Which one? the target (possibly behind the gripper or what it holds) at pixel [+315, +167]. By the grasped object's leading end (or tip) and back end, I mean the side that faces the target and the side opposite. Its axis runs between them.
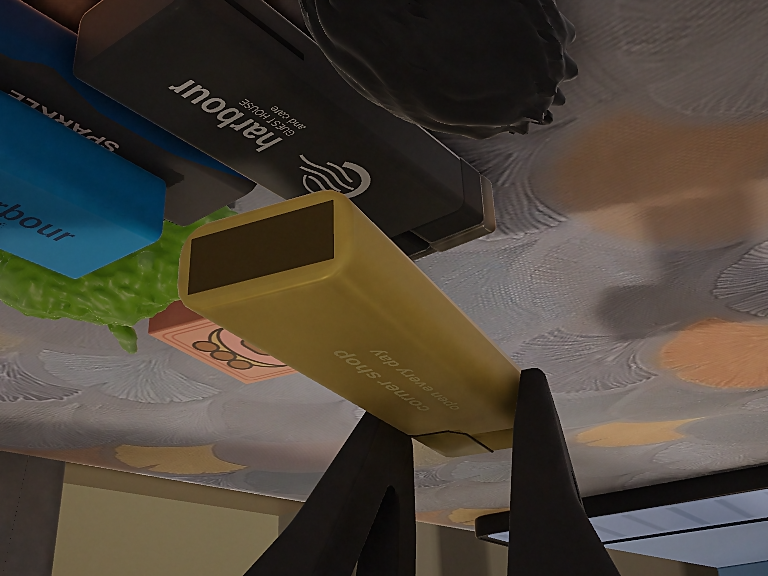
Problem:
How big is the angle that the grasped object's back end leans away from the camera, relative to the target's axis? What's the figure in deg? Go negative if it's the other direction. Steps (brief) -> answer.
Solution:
Leading end at [401, 320]
10 mm back along its center line: [404, 382]
If it were straight, that would be at [404, 381]
The difference has a component of 0.5 px away from the camera
At about 2.34 px/mm, that's 0.5 / 2.34 = 0.2 mm
Its back end leans asin(0.2 / 10) = 1° that way, so its leading end points towards the camera
Answer: +1
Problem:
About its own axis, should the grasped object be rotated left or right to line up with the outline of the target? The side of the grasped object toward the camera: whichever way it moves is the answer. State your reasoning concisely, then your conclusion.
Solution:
Across its leading end, its midline runs from [340, 333] to [466, 306]
Matched to the target, that would run from [348, 337] to [459, 301]
So it's rolled about 12° right
Answer: Left
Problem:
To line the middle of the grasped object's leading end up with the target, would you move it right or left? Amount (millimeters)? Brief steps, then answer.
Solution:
Leading end at [401, 320], target at [315, 167]
Gap along the axis ≈ 28.0 mm
Pushed straight on, it lands at [394, 168]
Its miss has a component of 78.5 px right
Scale that way ≈ 5.97 px/mm
Offset = 78.5 / 5.97 = 13.1 mm
Answer: 13.1 mm left
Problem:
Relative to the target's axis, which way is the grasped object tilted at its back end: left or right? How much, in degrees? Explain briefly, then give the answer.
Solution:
Leading end at [401, 320]
10 mm back along its center line: [404, 382]
If it were straight, that would be at [404, 381]
The difference has a component of 0.3 px left
At about 6.69 px/mm, that's 0.3 / 6.69 = 0.0 mm
Its back end leans asin(0.0 / 10) = 0° that way
Answer: 0°
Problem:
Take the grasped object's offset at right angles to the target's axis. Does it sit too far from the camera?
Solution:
Yes.
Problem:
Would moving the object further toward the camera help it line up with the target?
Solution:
Yes
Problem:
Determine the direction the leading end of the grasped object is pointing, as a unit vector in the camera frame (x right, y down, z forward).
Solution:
[-0.03, -0.90, 0.42]
